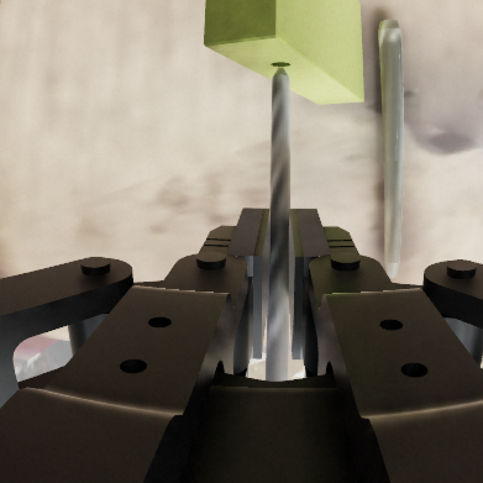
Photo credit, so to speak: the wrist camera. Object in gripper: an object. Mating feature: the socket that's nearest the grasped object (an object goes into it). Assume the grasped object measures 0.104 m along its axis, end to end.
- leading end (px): (280, 69)
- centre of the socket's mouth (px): (280, 64)
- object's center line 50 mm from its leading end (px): (279, 243)
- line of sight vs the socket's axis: 76°
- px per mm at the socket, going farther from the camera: 0.8
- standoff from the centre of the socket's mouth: 1.3 mm
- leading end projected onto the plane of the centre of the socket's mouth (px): (280, 64)
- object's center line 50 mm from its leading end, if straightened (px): (279, 243)
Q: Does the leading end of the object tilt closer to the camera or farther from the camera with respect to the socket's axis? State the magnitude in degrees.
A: farther, 15°
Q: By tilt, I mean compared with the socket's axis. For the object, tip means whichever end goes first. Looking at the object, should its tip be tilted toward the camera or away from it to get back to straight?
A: toward
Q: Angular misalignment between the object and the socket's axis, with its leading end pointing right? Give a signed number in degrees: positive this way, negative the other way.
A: 0
